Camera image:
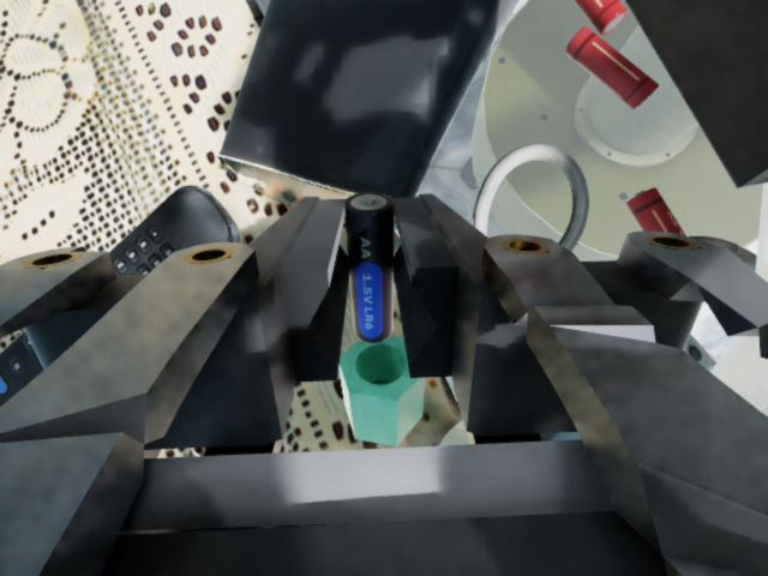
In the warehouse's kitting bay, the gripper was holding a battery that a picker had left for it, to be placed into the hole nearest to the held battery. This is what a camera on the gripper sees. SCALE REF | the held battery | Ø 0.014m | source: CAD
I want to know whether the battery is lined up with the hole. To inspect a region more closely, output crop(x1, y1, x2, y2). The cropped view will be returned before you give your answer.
crop(250, 130, 540, 420)
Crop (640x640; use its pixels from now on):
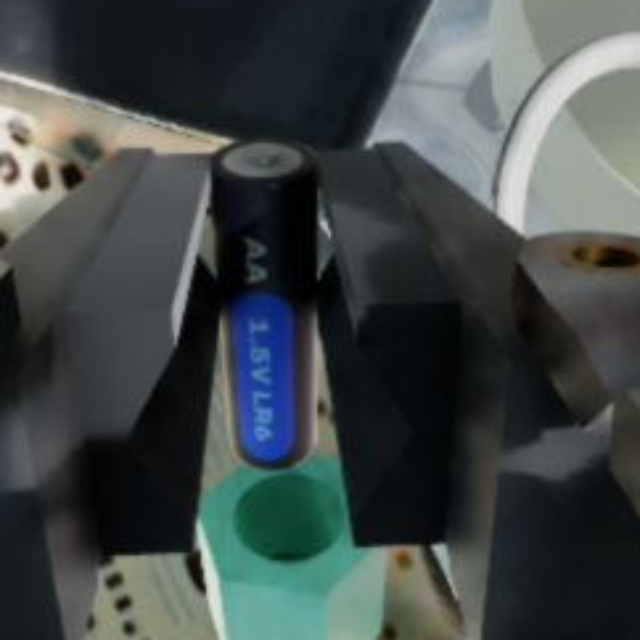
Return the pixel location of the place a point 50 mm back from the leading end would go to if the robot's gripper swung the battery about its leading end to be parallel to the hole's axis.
(256, 154)
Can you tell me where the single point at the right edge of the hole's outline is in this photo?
(344, 512)
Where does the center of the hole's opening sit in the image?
(288, 515)
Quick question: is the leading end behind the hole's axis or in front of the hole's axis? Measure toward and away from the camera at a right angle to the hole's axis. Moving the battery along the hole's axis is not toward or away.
behind
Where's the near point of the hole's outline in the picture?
(291, 562)
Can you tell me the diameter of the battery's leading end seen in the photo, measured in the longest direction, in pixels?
87 px
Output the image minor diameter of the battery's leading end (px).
61 px
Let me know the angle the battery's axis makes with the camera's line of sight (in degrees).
45.9°
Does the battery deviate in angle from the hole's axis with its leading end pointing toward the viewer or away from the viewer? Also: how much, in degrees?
toward, 1.1°
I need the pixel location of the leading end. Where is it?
(273, 441)
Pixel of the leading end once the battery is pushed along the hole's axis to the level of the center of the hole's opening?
(276, 490)
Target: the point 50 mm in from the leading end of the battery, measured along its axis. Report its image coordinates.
(262, 150)
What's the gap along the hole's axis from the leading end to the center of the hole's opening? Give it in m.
0.0118 m
